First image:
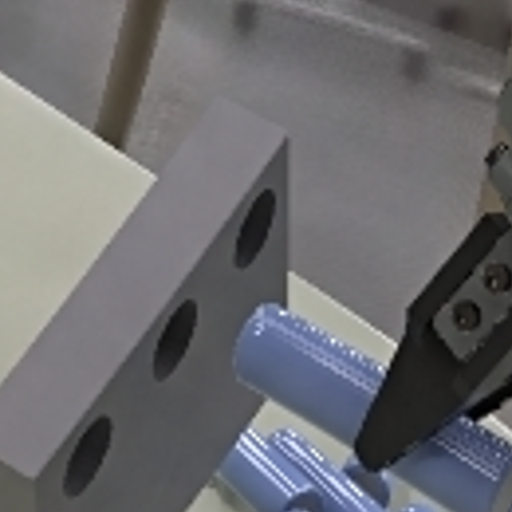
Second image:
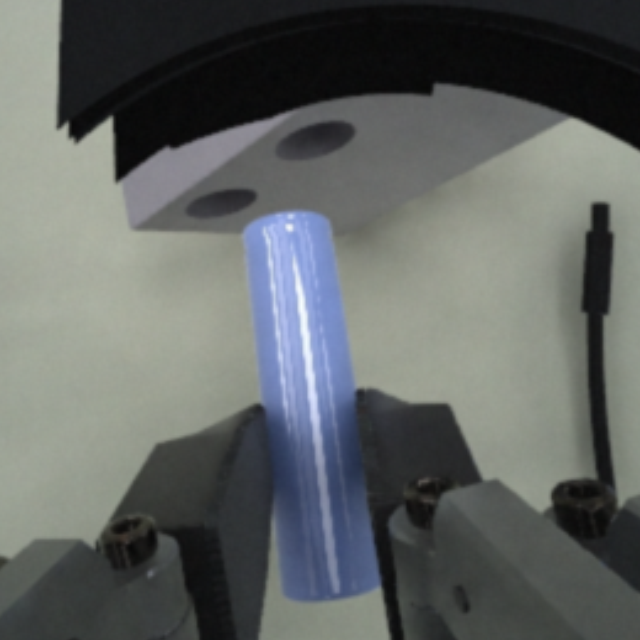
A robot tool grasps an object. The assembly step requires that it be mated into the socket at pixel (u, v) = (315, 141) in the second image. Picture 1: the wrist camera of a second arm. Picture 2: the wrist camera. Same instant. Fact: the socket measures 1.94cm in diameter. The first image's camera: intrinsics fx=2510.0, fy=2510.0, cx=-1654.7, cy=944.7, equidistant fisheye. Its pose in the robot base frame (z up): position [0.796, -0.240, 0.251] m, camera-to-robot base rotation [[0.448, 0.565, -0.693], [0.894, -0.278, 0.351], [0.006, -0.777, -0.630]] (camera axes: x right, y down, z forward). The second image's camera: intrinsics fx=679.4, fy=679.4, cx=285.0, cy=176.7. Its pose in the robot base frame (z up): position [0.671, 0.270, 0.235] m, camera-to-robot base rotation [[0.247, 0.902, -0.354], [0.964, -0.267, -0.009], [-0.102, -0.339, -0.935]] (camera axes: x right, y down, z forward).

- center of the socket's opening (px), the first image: (175, 340)
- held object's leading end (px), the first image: (255, 341)
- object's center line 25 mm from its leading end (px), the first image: (350, 397)
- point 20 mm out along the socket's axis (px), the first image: (251, 385)
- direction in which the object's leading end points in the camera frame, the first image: [-0.34, -0.56, 0.75]
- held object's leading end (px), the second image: (285, 224)
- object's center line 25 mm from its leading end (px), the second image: (302, 348)
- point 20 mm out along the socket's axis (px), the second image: (339, 221)
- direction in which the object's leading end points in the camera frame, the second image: [-0.13, -0.91, 0.39]
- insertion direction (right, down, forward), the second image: [-0.25, -0.90, 0.35]
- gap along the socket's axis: 21.1 mm
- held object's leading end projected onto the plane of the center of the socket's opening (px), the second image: (261, 133)
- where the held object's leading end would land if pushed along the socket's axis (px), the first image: (172, 293)

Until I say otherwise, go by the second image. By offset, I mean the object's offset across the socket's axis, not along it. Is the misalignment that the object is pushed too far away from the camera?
No

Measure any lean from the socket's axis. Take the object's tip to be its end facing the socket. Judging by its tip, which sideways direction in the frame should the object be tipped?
Left

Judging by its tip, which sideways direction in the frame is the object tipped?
Right

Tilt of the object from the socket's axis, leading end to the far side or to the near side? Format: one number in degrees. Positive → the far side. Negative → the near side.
2

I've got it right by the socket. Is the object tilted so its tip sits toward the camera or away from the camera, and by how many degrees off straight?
Tip away from the camera, 2°

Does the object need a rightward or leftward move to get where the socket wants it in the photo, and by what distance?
Rightward, 11.1 mm

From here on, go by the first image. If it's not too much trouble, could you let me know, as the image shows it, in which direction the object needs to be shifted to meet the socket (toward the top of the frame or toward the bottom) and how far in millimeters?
Toward the bottom of the frame, 8.5 mm
